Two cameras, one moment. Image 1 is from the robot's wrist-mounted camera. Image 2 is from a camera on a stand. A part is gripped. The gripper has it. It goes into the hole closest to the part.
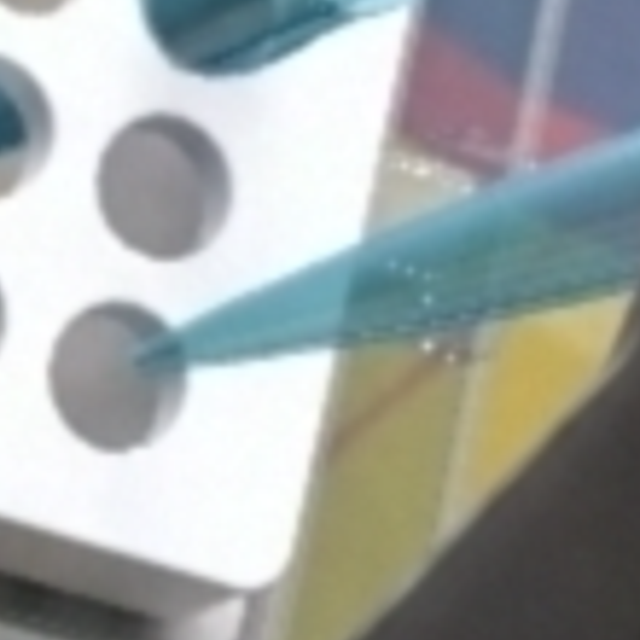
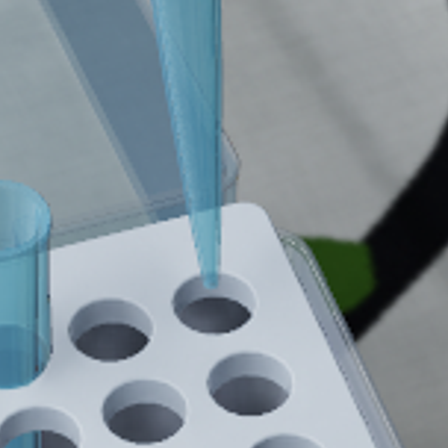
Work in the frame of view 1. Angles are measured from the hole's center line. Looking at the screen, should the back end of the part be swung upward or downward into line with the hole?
upward
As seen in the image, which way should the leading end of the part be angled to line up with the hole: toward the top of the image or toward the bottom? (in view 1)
bottom
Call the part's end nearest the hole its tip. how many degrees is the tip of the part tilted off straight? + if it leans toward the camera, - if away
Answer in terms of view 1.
+7°
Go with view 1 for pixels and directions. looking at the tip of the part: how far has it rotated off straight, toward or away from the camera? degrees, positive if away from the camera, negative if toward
-7°
